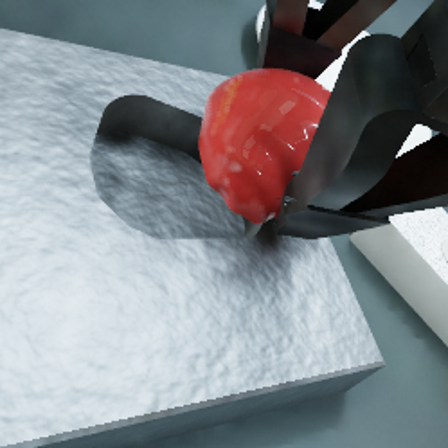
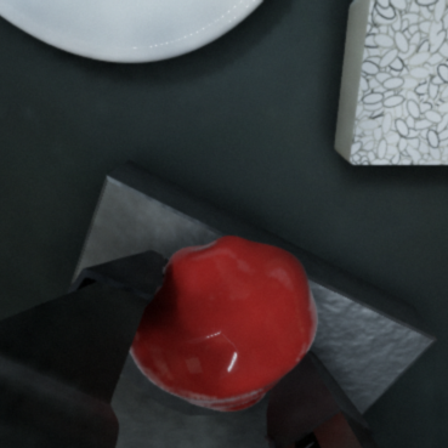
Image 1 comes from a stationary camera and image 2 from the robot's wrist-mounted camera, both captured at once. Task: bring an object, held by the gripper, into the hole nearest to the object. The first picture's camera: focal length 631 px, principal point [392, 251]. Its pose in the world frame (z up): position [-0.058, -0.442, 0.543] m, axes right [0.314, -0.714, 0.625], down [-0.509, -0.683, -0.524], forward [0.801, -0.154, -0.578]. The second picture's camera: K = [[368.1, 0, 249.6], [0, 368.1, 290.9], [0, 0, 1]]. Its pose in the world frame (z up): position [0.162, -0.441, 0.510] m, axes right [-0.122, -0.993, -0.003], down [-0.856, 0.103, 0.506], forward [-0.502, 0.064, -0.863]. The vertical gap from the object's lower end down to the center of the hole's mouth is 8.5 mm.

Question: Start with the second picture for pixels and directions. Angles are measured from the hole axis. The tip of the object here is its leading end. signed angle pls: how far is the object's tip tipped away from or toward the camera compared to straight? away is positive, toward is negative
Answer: +2°
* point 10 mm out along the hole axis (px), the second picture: [188, 379]

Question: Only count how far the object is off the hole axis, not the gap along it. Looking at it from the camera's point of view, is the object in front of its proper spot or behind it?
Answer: front

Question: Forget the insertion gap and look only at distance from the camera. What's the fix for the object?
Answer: Move it away from the camera.
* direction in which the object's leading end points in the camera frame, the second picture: [-0.10, -0.49, 0.87]
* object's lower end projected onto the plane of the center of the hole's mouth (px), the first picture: [256, 180]
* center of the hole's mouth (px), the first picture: [184, 172]
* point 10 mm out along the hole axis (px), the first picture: [200, 150]
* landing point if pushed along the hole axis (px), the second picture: [227, 306]
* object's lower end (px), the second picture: [225, 321]
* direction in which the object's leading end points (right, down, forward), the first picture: [-0.70, 0.45, 0.56]
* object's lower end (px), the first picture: [270, 164]
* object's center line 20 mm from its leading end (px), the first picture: [311, 128]

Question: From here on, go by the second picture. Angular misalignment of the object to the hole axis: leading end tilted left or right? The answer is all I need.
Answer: left

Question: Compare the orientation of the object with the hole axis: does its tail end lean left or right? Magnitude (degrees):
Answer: right, 6°
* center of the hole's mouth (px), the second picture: [192, 358]

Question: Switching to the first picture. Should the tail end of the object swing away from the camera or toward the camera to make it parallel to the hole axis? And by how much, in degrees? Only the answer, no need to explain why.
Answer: away, 1°
